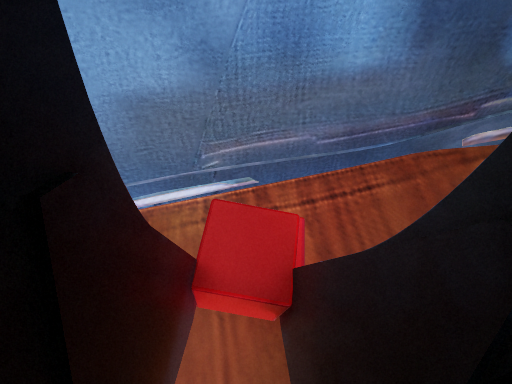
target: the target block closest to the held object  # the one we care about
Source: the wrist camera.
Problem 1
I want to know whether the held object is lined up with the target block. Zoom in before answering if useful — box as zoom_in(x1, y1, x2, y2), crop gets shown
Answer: zoom_in(110, 144, 350, 384)
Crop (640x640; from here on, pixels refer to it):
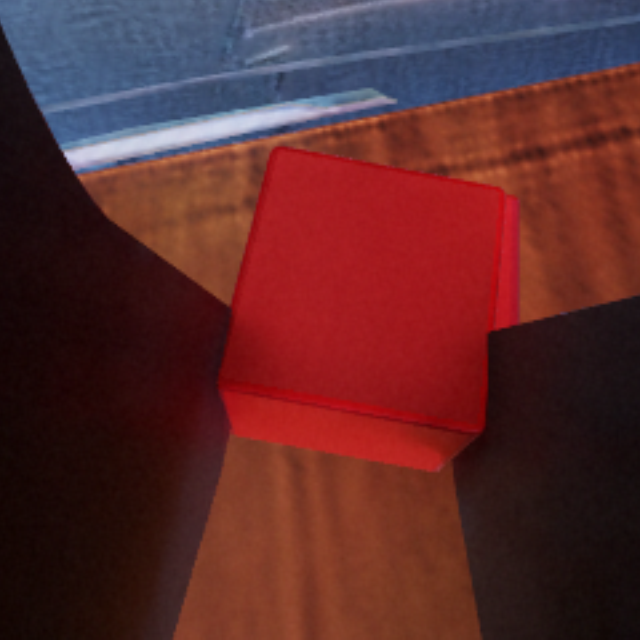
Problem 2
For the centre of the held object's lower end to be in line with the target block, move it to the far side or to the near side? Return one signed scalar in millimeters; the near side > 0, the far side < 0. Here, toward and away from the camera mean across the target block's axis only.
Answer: -16.3
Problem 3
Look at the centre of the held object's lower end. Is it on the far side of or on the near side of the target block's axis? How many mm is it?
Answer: Near side, 16.3 mm
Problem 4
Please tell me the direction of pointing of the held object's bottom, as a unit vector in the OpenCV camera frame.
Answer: [-0.11, 0.49, 0.86]
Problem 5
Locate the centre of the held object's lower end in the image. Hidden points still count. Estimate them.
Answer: (352, 346)
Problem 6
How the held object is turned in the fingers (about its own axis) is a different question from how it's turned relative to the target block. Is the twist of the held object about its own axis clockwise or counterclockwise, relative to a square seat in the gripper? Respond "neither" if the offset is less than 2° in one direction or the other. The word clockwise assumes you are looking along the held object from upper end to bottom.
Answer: Clockwise
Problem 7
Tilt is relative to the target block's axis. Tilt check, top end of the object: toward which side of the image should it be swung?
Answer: Left
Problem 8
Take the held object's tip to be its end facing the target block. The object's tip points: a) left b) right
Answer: a
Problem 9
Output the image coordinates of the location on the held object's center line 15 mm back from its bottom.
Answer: (360, 314)
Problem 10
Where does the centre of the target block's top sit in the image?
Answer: (432, 266)
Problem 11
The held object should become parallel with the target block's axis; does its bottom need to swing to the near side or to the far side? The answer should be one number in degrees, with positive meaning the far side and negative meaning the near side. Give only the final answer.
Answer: -5
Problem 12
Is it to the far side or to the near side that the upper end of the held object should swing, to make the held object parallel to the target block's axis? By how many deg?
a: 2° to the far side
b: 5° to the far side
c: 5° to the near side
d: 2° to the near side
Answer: b
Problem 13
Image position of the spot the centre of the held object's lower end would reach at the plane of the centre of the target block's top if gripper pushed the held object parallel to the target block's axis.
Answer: (361, 375)
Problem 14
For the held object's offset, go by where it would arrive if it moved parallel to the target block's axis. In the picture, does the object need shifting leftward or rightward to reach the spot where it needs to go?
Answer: It needs shifting rightward.
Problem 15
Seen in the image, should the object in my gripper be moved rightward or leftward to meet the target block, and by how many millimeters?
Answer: Rightward, 14.0 mm
